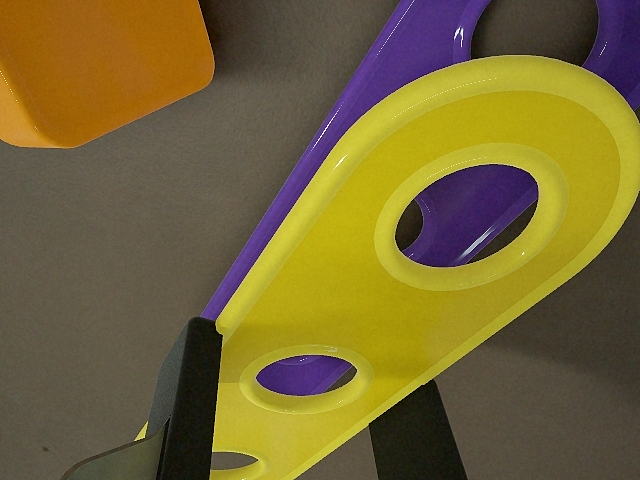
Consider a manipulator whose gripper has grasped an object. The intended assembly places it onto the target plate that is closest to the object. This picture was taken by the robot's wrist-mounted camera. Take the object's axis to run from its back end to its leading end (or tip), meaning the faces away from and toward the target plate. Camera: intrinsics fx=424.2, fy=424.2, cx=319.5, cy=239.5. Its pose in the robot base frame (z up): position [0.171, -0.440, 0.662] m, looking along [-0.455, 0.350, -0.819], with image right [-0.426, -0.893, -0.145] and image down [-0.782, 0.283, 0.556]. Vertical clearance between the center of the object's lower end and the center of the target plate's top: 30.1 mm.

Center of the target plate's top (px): (324, 287)
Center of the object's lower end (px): (306, 368)
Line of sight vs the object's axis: 59.4 degrees
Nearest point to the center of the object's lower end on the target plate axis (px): (307, 370)
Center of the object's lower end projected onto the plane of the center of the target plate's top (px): (324, 285)
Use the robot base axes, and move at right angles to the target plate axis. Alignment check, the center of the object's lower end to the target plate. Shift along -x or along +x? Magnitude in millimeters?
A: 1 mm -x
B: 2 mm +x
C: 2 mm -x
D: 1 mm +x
A
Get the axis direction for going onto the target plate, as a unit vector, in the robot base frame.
[0.00, 0.00, -1.00]
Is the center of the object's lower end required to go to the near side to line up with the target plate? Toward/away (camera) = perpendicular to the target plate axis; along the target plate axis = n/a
No
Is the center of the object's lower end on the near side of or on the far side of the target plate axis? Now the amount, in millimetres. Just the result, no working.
Near side, 1 mm
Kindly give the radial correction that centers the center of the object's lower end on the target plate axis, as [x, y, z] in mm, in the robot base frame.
[-0.7, 0.1, 0.0]
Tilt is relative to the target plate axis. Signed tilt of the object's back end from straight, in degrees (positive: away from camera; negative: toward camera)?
+6.6°
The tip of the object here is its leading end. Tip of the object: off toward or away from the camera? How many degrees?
Toward, 6.6°
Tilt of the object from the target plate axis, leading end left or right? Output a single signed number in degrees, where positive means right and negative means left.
-13.7
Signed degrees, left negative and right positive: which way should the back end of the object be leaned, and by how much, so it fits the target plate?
-13.7°
